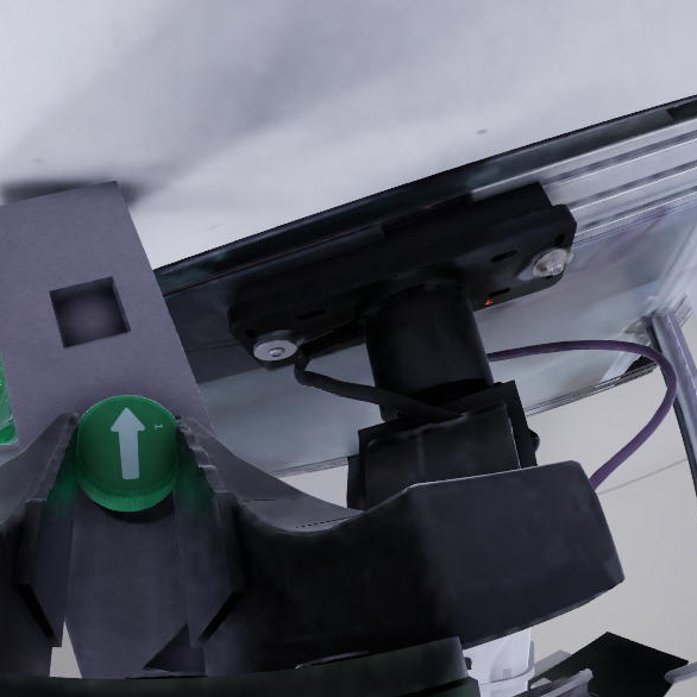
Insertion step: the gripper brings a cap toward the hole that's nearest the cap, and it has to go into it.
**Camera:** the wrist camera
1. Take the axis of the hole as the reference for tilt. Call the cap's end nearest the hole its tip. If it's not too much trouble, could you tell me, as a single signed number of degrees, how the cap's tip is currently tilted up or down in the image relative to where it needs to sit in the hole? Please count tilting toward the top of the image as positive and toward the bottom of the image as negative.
-6°
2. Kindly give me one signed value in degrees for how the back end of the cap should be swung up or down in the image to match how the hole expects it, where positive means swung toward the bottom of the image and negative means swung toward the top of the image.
+6°
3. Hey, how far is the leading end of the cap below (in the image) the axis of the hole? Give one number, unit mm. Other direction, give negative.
+1.2
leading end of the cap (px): (127, 460)
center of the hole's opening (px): (138, 469)
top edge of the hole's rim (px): (137, 418)
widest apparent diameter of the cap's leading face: 107 px
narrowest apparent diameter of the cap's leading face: 99 px
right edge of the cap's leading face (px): (180, 460)
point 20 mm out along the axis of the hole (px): (141, 452)
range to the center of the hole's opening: 16.2 cm
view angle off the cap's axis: 21°
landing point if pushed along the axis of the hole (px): (126, 473)
